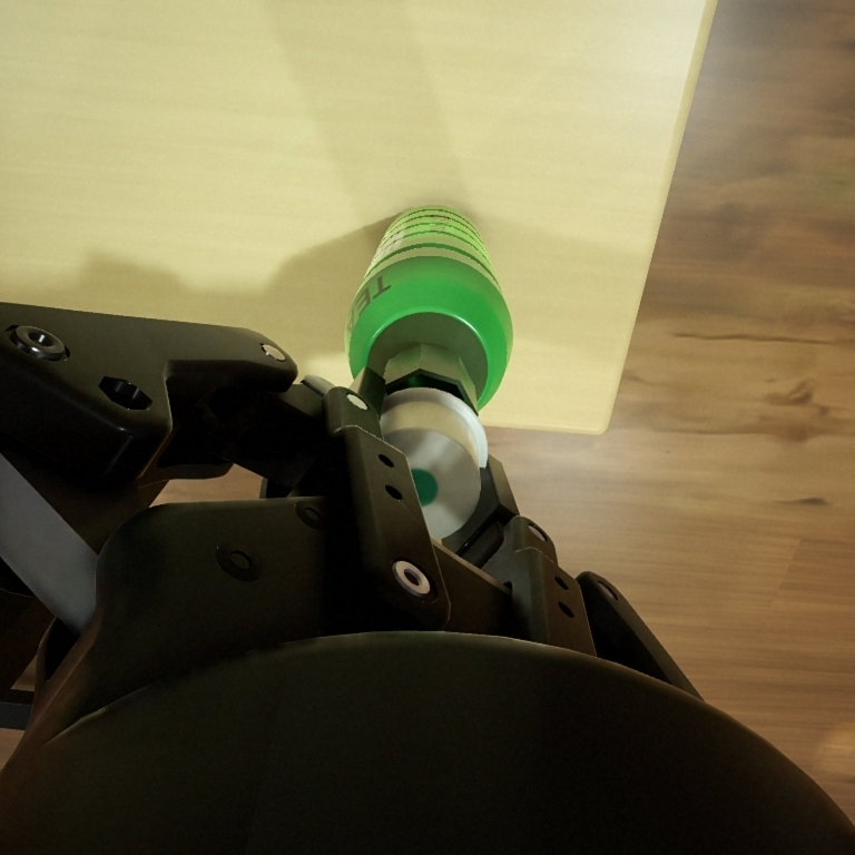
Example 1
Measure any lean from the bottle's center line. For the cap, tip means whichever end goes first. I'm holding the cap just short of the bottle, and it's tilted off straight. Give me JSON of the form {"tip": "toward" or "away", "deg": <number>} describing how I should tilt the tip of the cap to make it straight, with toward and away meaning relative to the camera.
{"tip": "toward", "deg": 7}
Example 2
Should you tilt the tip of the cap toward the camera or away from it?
toward
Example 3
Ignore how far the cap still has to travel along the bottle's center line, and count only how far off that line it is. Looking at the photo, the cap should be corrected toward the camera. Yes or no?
Yes
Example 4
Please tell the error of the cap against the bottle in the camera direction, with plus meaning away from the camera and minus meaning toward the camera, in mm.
+7.3 mm
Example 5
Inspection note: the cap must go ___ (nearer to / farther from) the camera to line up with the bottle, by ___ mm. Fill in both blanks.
Nearer to, 7.3 mm
